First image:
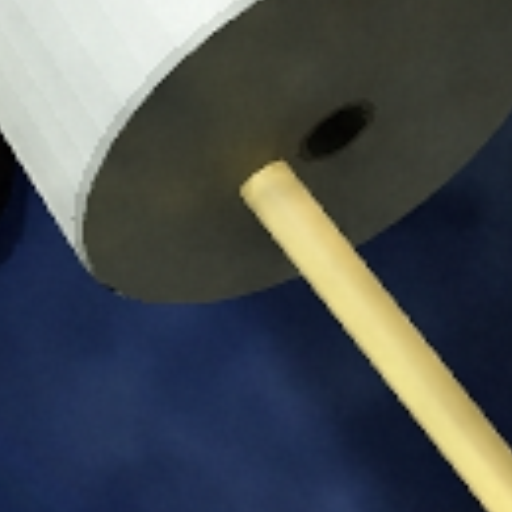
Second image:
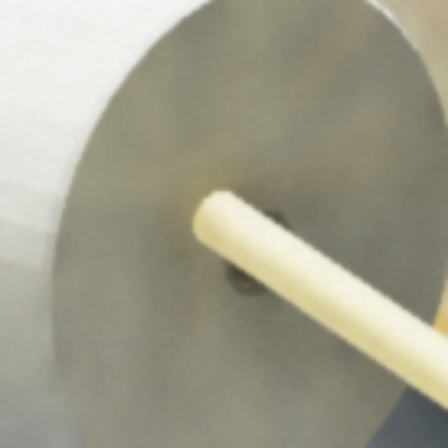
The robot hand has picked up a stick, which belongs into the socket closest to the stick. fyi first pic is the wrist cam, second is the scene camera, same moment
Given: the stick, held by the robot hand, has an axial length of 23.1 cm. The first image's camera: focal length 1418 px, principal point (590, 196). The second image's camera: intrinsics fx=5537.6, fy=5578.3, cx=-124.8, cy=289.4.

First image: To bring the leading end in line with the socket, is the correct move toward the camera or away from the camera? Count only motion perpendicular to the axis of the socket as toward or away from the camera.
Away
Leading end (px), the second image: (212, 215)
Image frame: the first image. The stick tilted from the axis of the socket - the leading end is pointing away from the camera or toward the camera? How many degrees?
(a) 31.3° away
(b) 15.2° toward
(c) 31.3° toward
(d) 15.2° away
b
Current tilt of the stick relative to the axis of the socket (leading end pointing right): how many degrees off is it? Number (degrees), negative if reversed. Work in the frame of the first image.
-3.7
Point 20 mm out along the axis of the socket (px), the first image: (488, 340)
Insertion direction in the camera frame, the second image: [-0.63, -0.21, 0.75]
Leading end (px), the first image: (261, 176)
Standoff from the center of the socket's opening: 1.4 mm
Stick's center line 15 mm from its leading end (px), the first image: (394, 341)
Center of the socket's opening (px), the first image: (337, 131)
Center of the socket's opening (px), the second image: (259, 253)
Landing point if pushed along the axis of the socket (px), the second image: (199, 211)
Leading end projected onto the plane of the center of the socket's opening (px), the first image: (251, 162)
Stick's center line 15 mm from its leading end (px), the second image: (360, 312)
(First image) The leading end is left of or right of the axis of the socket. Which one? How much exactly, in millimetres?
Left, 6.3 mm
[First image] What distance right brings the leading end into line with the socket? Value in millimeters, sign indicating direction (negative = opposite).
6.3
